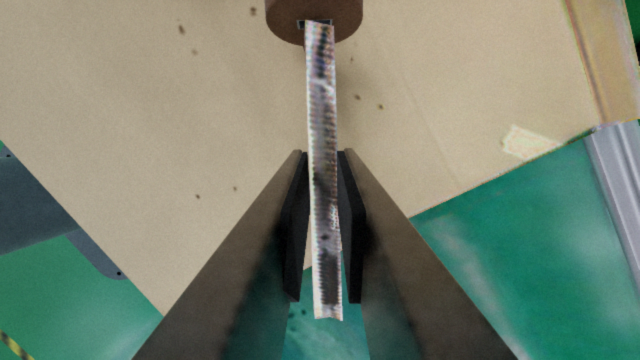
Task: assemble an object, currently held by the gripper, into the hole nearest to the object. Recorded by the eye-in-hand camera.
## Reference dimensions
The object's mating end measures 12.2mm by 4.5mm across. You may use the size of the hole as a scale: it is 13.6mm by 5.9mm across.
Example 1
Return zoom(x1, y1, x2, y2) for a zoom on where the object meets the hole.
zoom(220, 0, 380, 160)
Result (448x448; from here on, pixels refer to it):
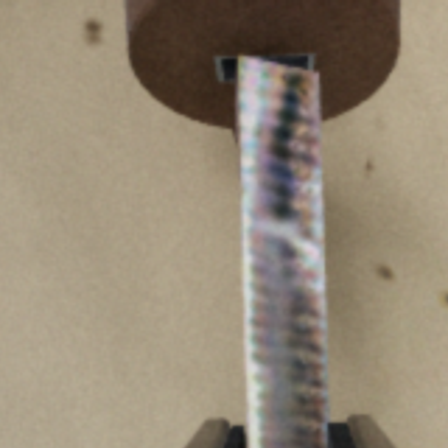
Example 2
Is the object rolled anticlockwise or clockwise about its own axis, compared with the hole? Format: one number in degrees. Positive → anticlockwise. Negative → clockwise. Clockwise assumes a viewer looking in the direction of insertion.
-10
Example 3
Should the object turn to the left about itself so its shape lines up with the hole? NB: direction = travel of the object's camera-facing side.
yes
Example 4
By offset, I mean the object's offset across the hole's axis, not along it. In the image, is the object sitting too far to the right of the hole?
Yes
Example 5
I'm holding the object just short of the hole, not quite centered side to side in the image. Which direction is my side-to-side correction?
Leftward.
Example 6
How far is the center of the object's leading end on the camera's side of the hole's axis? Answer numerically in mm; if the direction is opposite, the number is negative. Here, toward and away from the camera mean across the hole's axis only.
7
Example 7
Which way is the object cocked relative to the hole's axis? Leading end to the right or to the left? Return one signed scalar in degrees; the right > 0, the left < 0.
0
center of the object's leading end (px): (276, 67)
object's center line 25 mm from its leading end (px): (280, 245)
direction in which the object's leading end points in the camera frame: [-0.03, -0.99, -0.16]
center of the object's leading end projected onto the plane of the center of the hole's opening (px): (275, 39)
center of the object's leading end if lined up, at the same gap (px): (265, 94)
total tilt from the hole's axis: 1°
